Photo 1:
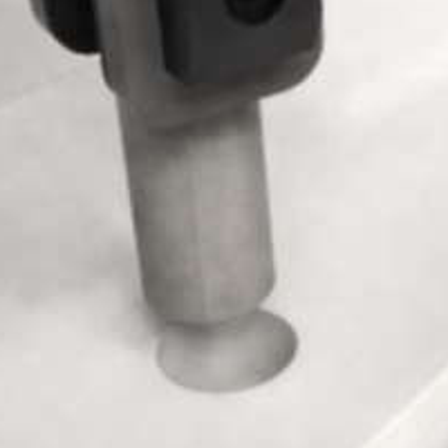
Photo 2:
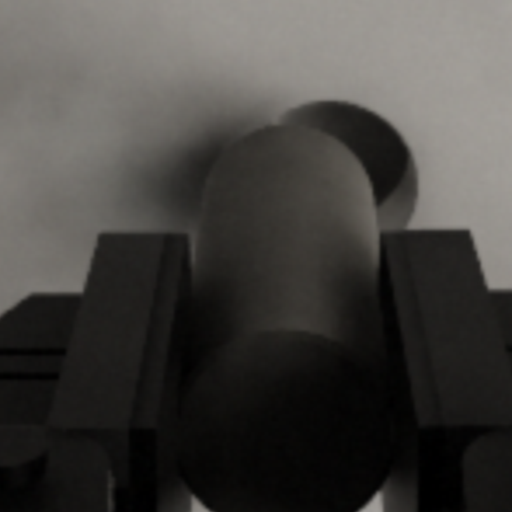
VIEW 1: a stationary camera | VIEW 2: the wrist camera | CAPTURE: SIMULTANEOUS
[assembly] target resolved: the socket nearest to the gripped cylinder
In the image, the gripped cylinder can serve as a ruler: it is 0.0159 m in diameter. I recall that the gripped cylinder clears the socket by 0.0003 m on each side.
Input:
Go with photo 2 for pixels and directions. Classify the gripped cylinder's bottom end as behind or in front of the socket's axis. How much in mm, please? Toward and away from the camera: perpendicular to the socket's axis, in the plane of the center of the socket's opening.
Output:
0 mm
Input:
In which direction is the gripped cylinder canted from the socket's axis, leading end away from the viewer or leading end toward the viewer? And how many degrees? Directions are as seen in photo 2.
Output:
1 deg toward
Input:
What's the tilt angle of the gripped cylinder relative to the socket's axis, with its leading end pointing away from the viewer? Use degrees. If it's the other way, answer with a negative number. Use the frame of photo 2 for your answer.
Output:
-1
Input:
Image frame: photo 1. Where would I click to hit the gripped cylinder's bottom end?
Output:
(209, 286)
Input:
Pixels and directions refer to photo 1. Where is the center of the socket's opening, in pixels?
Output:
(226, 346)
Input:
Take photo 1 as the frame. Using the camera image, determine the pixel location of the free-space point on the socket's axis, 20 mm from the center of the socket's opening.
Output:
(212, 201)
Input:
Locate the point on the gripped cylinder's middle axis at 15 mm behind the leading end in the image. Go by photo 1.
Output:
(197, 178)
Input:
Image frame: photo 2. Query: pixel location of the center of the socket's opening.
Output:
(328, 186)
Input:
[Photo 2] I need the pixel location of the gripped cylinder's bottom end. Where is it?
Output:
(287, 205)
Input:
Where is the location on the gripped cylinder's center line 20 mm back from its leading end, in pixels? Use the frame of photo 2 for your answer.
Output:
(286, 284)
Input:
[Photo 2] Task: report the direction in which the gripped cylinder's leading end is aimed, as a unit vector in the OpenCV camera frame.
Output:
[0.03, -0.29, 0.96]
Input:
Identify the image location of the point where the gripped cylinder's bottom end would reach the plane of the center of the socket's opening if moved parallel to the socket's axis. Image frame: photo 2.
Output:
(289, 183)
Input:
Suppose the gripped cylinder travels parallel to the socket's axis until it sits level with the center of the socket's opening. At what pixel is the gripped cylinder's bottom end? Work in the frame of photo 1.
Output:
(214, 330)
